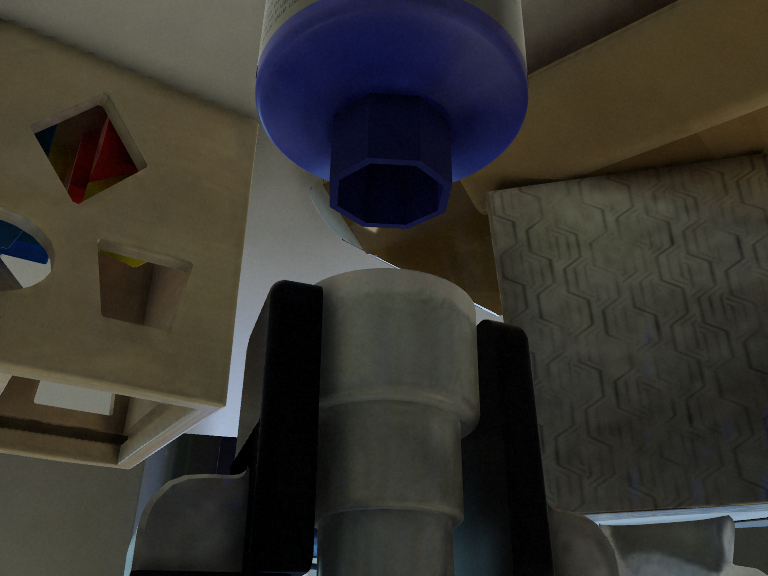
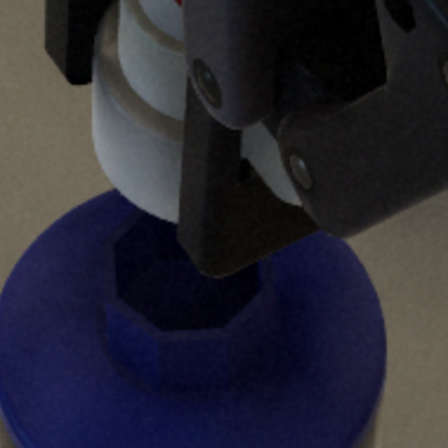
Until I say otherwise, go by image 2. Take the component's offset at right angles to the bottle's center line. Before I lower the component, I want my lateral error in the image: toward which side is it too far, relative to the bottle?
The right.
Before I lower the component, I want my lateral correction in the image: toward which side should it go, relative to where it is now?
The left.
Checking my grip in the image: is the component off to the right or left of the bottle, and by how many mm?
Right, 3.0 mm
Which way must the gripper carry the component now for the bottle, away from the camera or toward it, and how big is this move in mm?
Toward the camera, 4.1 mm.
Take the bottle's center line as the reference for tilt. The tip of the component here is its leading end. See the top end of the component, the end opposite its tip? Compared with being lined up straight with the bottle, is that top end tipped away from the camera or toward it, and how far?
Away from the camera, 2 degrees.
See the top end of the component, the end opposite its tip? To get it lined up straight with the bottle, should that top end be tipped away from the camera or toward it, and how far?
Toward the camera, 2 degrees.
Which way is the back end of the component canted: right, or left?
It's canted right.
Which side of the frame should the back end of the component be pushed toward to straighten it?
Left
